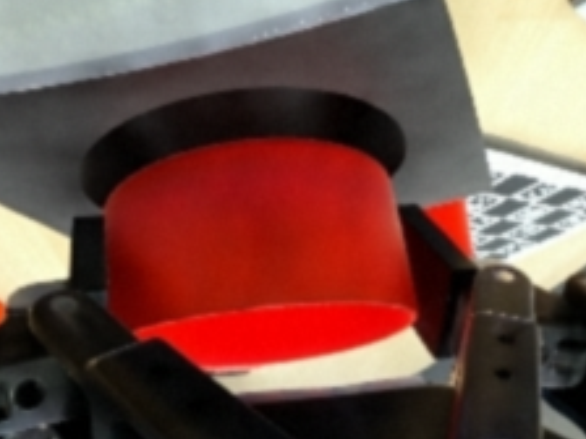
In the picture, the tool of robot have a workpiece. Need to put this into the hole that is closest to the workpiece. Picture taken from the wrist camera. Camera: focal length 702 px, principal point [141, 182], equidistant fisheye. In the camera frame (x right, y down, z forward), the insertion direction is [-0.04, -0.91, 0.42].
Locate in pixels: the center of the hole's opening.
[244, 175]
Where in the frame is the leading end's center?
[246, 199]
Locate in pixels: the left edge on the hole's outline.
[84, 192]
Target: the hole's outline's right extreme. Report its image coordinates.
[404, 157]
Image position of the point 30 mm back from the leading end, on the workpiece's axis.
[259, 319]
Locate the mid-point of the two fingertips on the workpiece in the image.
[245, 235]
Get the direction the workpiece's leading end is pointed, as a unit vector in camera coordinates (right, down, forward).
[-0.05, -0.91, 0.41]
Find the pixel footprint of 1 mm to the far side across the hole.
1.8
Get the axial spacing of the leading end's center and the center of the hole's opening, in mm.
2.2 mm
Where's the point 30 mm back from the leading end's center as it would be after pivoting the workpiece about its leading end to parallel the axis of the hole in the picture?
[258, 319]
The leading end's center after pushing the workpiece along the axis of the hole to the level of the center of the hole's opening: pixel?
[245, 191]
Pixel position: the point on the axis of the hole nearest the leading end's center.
[245, 183]
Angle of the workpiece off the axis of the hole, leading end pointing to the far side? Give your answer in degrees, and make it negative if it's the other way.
-0.7
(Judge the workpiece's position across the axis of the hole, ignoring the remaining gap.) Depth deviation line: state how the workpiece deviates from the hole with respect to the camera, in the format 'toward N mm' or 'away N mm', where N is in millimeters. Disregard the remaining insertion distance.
away 9.7 mm
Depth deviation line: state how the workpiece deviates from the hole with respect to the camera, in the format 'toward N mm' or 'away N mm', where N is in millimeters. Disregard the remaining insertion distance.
away 9.7 mm
